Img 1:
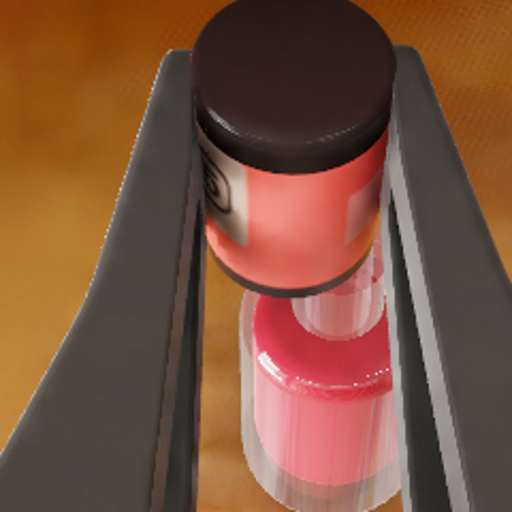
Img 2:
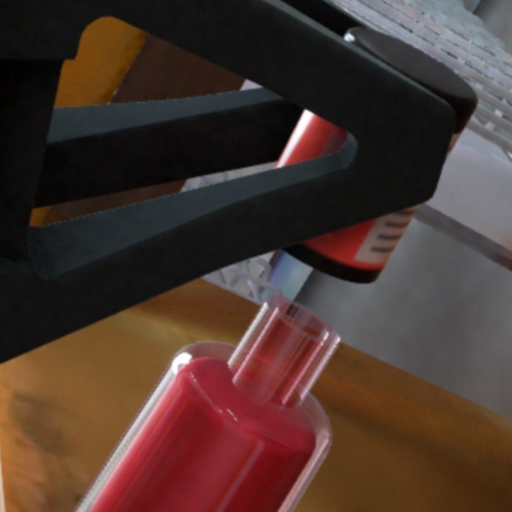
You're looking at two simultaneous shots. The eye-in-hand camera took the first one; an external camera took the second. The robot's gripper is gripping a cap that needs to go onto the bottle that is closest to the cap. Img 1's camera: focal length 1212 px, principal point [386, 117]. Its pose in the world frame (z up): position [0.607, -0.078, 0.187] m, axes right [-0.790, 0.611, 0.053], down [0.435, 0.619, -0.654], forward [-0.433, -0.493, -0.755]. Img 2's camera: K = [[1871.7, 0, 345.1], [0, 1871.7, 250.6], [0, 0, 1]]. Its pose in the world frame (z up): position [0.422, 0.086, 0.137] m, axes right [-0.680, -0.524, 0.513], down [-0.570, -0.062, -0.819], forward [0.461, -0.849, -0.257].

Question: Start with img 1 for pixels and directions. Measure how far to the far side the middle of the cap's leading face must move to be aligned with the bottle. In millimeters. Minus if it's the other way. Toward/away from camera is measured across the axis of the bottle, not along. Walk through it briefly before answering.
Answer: Img 1: bottom at [290, 222], bottle at [340, 253]
Img 2: bottom at [315, 243], bottle at [303, 320]
Let g be the gap along the axis, d the offset away from img 1's camera, and s the offset to the right in img 1
s ≈ -6.5 mm
In img 1 it looks 3.6 mm out along the axis: 0.57 g + 0.82 d + 0.03 s = 3.6
In img 2 it looks 10.8 mm out along the axis: 0.95 g + 0.13 d - 0.27 s = 10.8
Solving: g = 9.8 mm, d = -2.2 mm
Answer: 2.2
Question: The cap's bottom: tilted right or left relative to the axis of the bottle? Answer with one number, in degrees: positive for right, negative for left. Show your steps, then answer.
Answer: Bottom at [290, 222]
30 mm back along its center line: [294, 69]
If it were straight, that would be at [288, 56]
The difference has a component of 6.2 px right
At about 9.41 px/mm, that's 6.2 / 9.41 = 0.7 mm
Its upper end leans asin(0.7 / 30) = 1° that way, so its bottom points left
Answer: -1
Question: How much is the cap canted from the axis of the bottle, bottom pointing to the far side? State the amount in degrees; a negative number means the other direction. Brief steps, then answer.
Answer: If it were straight, the cap would be seen about 36° from end-on
It's seen about 32° from end-on
Its upper end leans 36 - 32 = 4° to the near side, so its bottom points to the far side
Answer: 4
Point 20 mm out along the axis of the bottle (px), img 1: [344, 158]
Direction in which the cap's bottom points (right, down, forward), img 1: [-0.08, 0.61, 0.79]
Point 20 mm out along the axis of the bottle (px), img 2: [372, 210]
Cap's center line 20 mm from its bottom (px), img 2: [377, 131]
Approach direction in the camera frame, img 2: [-0.51, 0.82, 0.26]
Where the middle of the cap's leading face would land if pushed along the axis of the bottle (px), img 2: [282, 295]
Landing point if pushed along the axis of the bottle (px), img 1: [290, 265]
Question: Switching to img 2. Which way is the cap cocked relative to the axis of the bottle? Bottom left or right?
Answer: Right
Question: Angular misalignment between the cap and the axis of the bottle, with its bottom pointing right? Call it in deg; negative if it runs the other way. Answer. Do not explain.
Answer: 3
